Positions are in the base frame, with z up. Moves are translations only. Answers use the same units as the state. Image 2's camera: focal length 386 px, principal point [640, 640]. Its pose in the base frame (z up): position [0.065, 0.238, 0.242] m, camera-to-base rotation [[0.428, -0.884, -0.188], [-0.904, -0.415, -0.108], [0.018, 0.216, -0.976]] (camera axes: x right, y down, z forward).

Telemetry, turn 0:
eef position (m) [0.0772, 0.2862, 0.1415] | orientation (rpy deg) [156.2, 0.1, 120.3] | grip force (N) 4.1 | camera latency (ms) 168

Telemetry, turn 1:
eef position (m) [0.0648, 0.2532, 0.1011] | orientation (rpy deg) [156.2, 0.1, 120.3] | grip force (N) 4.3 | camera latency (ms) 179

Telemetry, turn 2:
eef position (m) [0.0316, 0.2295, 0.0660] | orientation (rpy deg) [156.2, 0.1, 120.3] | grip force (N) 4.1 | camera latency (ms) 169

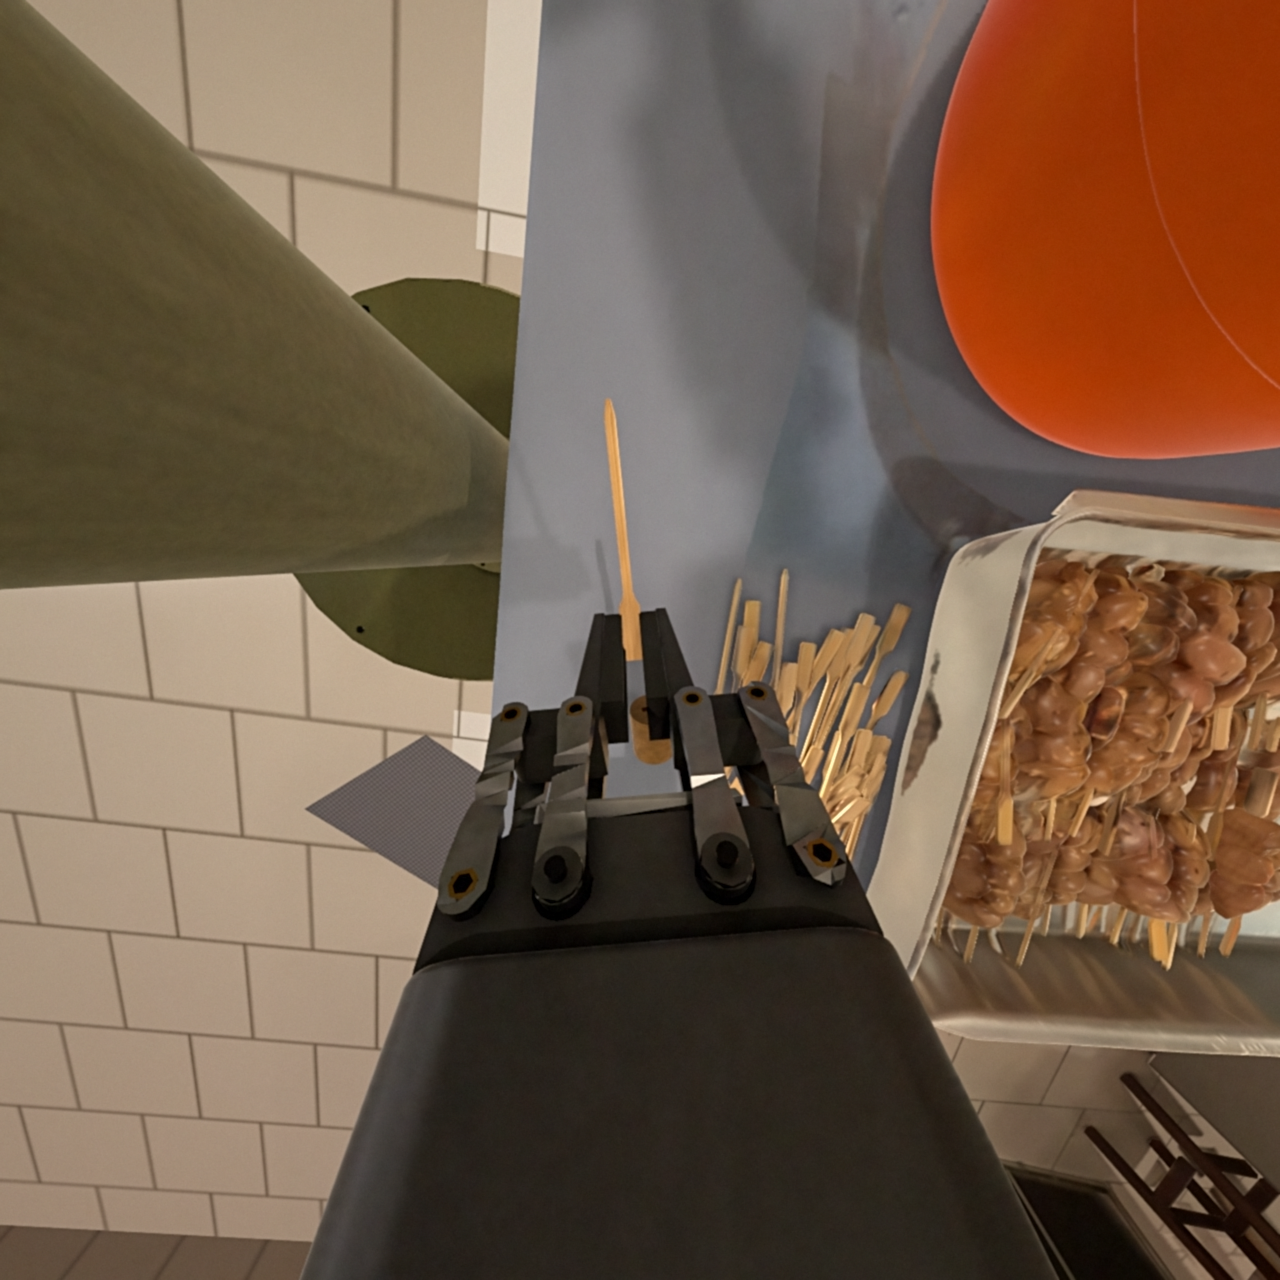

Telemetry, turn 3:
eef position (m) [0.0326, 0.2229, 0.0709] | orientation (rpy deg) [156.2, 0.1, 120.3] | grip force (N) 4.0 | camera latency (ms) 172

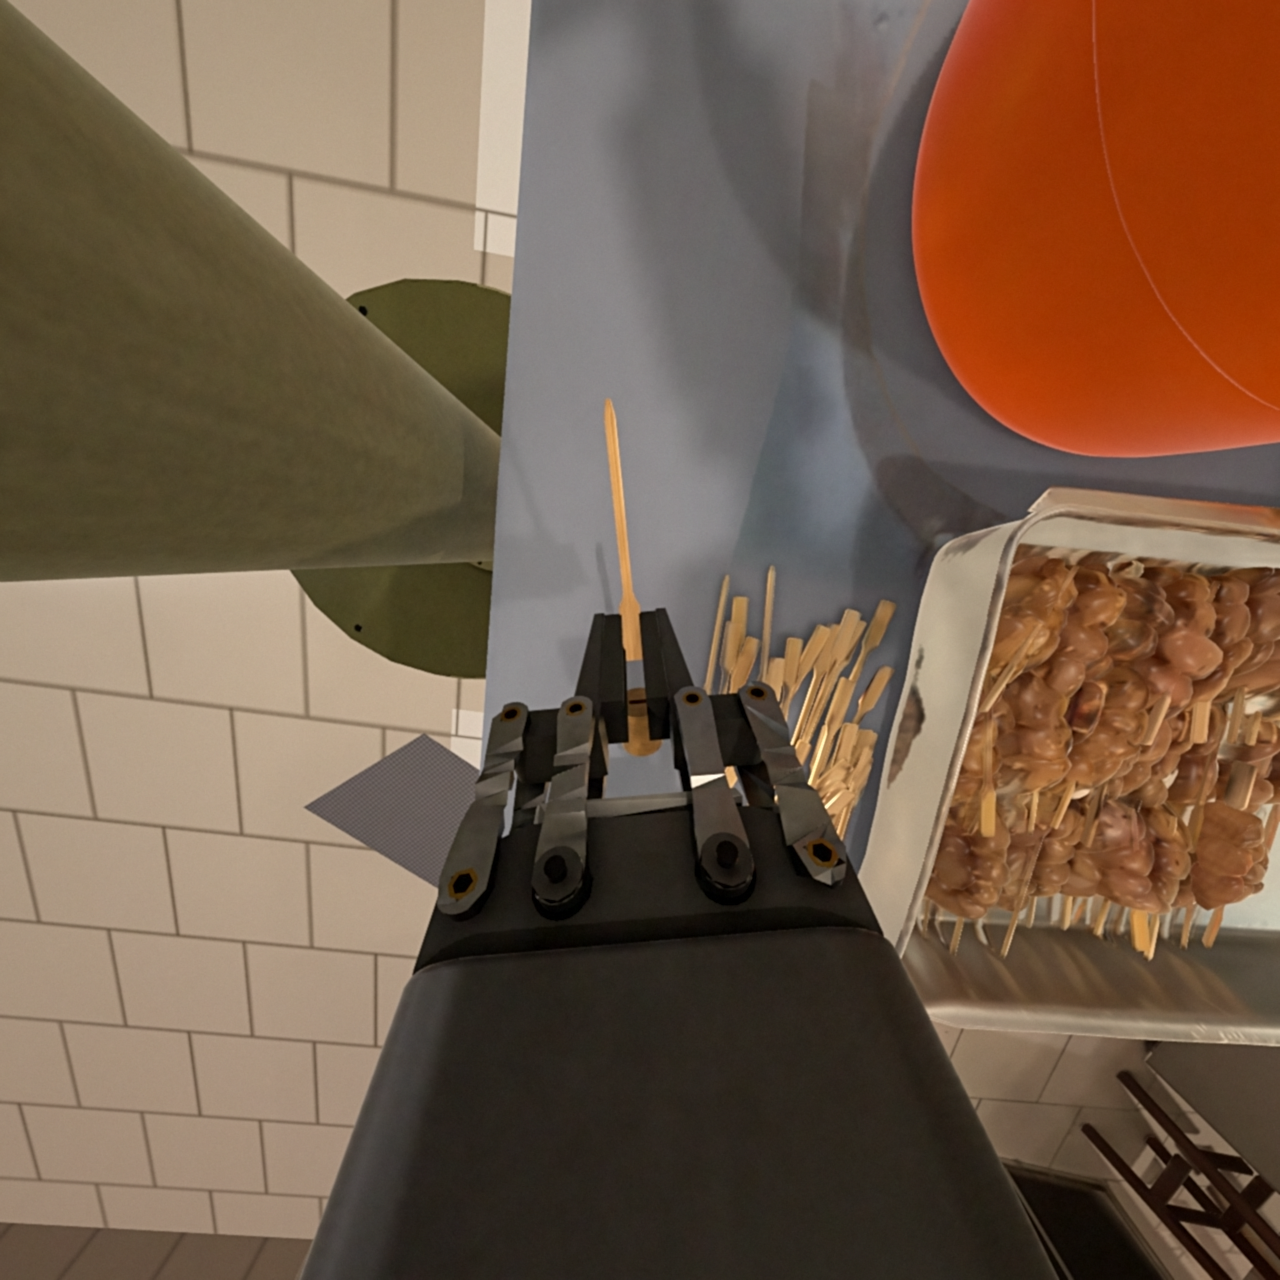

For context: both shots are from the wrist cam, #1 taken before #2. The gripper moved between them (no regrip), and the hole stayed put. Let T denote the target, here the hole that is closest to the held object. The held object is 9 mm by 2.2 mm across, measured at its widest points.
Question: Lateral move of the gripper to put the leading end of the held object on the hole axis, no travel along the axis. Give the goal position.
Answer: [0.0320, 0.2226, 0.0727]
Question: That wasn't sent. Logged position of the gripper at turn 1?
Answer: [0.0648, 0.2532, 0.1011]
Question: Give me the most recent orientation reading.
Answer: [156.2, 0.1, 120.3]
